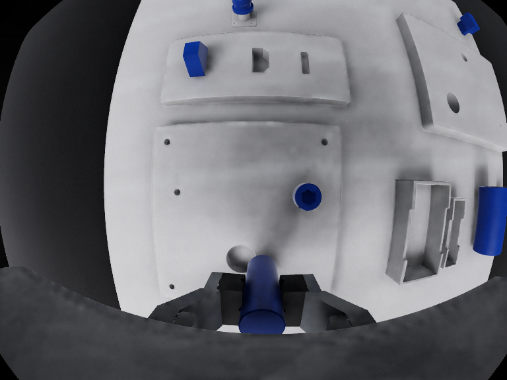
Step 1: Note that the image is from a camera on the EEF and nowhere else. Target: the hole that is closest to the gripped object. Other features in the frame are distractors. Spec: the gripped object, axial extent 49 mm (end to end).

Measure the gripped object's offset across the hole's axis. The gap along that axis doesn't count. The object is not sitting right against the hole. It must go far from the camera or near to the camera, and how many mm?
Near to the camera, by 1.4 mm.

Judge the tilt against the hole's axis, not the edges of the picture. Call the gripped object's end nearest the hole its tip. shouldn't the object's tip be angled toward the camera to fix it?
no

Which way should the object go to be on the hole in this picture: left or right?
left
